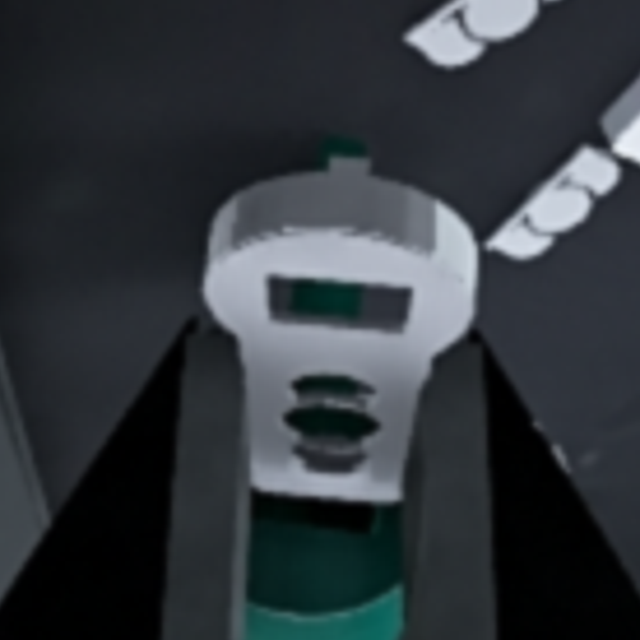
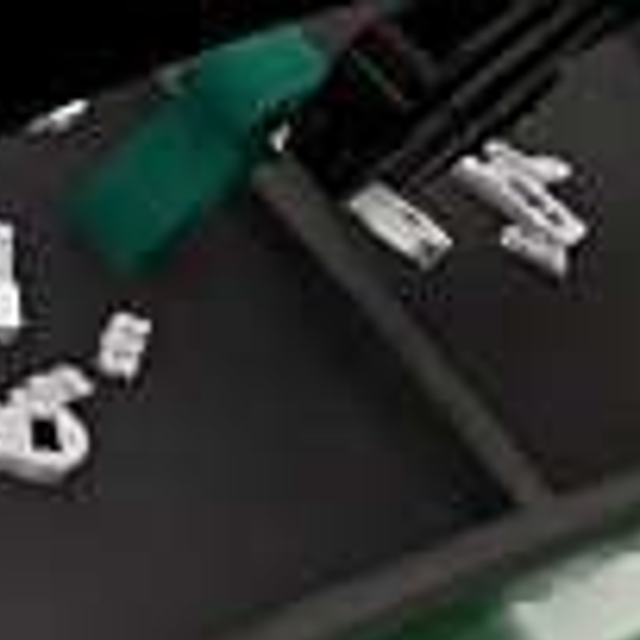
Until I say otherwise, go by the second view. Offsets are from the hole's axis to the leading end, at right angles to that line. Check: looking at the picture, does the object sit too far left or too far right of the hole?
Too far left
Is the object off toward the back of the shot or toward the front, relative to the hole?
Toward the front
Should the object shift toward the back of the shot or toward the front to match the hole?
Toward the back
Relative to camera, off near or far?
Near
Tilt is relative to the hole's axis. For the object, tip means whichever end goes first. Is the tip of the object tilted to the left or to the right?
The tip is tilted to the left.
